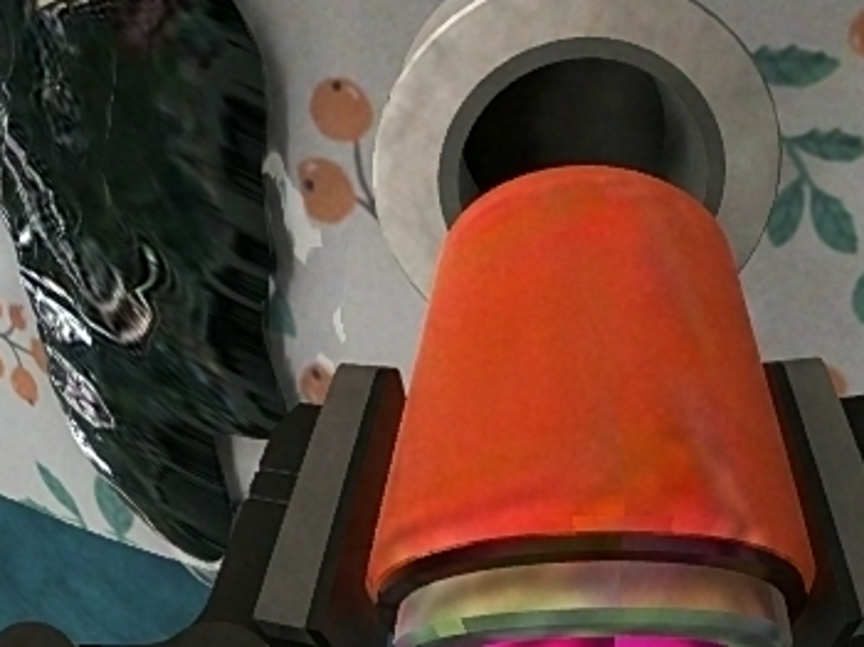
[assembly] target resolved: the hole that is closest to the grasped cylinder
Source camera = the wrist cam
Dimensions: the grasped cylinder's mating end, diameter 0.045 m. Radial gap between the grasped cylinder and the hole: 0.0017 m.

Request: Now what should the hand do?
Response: Tilt the grasped cylinder's tail end 11.5° right and 11.1° to the near side, pivoting on its leading end. Shift the grasped cylinder 6 mm right and 2 mm to the near side. Then slide it straight in.
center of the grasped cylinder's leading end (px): (586, 285)
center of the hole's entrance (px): (585, 184)
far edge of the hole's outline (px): (622, 287)
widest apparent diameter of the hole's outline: 252 px
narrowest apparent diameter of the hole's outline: 234 px
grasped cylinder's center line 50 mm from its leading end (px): (596, 610)
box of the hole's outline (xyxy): [458, 58, 707, 295]
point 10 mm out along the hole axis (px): (594, 205)
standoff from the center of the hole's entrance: 32 mm
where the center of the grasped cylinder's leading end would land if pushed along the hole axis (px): (560, 201)
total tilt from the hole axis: 16.0°
